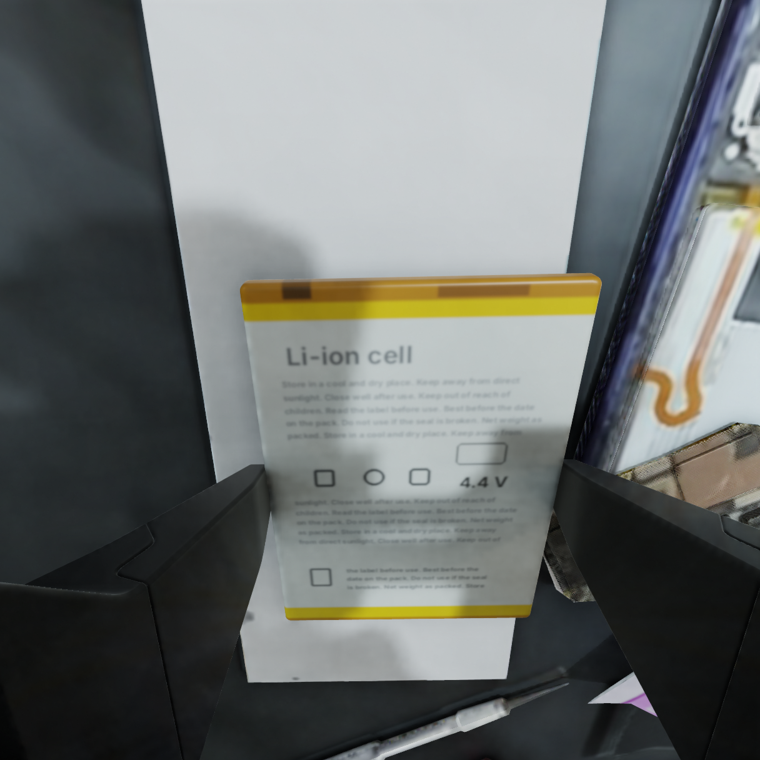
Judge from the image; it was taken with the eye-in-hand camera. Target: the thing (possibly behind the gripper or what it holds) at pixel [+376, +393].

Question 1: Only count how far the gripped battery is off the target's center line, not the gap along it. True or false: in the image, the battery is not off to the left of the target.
True

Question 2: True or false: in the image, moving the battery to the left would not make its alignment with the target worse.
True

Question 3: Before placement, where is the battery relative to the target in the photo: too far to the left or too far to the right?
It's too far to the right.

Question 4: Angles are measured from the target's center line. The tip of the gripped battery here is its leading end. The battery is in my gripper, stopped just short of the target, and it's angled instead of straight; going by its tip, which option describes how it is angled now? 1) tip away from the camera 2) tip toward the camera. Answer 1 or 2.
2

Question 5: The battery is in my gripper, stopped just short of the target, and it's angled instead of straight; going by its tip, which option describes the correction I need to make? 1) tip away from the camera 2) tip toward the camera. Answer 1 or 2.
1

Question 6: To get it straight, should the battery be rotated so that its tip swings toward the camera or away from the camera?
Away from the camera

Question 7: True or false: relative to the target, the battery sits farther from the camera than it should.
True
